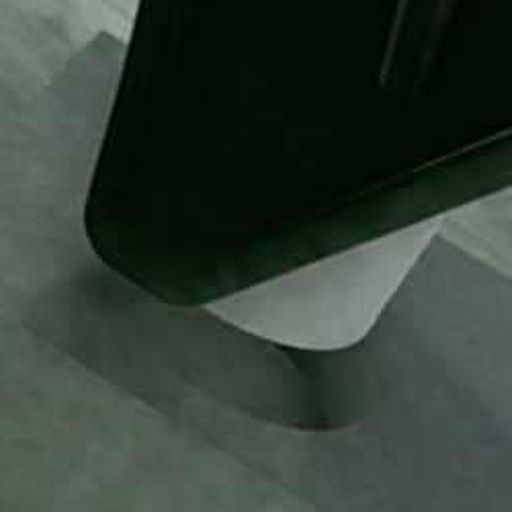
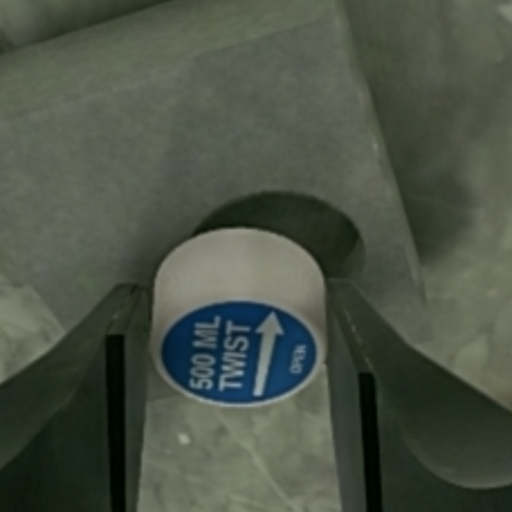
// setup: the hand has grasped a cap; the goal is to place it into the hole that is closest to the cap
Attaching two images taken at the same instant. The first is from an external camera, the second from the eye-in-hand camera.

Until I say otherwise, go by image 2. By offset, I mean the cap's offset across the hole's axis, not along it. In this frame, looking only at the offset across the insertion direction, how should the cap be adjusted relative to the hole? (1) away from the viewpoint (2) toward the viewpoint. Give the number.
2

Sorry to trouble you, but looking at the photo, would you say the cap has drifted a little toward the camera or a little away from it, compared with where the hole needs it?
away

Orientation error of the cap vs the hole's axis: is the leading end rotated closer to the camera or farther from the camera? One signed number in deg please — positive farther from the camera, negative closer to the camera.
0

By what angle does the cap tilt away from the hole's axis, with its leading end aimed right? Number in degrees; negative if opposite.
-1

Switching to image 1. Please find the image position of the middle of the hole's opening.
[238, 312]

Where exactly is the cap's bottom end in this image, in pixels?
[244, 245]

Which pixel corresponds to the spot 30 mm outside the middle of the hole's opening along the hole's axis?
[403, 61]

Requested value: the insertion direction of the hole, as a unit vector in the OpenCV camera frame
[-0.45, 0.76, 0.46]

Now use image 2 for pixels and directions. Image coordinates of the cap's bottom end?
[239, 291]

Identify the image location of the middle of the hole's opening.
[276, 260]

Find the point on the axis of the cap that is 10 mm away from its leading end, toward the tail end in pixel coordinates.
[239, 333]

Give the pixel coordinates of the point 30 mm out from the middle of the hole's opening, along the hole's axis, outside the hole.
[278, 398]

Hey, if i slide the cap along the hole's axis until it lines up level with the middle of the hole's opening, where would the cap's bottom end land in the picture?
[240, 281]

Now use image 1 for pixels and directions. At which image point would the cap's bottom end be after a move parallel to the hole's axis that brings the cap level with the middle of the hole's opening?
[231, 265]
